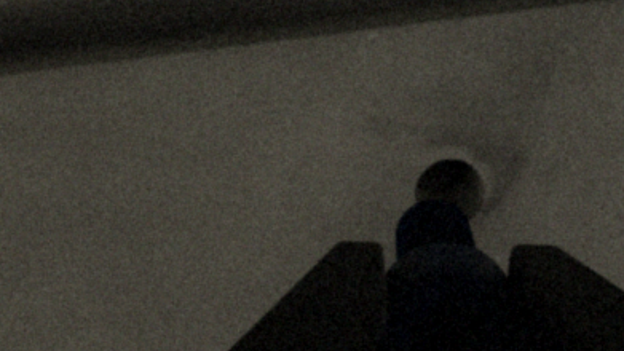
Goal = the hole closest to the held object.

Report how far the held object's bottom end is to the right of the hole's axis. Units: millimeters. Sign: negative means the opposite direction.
-3.5
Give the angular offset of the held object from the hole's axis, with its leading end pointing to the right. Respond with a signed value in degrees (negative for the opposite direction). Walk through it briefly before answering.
Leading end at (432, 233)
20 mm back along its center line: (444, 305)
If it were straight, that would be at (456, 307)
The difference has a component of 11.1 px to the left
At about 10.87 px/mm, that's 11.1 / 10.87 = 1.0 mm
Its tail end leans asin(1.0 / 20) = 3° that way, so its leading end points to the right
Answer: 3
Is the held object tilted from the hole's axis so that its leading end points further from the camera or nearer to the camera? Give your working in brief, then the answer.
Leading end at (432, 233)
20 mm back along its center line: (444, 305)
If it were straight, that would be at (456, 307)
The difference has a component of 6.1 px nearer to the camera
At about 10.07 px/mm, that's 6.1 / 10.07 = 0.6 mm
Its tail end leans asin(0.6 / 20) = 2° that way, so its leading end points further from the camera
Answer: Further
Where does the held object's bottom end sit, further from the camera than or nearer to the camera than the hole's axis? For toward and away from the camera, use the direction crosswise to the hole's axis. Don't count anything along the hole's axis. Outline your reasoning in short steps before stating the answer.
Leading end at (432, 233), hole at (450, 193)
Gap along the axis ≈ 25.6 mm
Pushed straight in, it lands at (411, 165)
Its miss has a component of 38.9 px nearer to the camera
Scale that way ≈ 7.37 px/mm
Offset = 38.9 / 7.37 = 5.3 mm
Answer: Nearer
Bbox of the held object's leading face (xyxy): [395, 197, 470, 269]
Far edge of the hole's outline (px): (461, 224)
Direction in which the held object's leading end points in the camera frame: [-0.03, -0.21, 0.98]
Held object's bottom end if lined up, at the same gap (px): (479, 265)
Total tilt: 3°
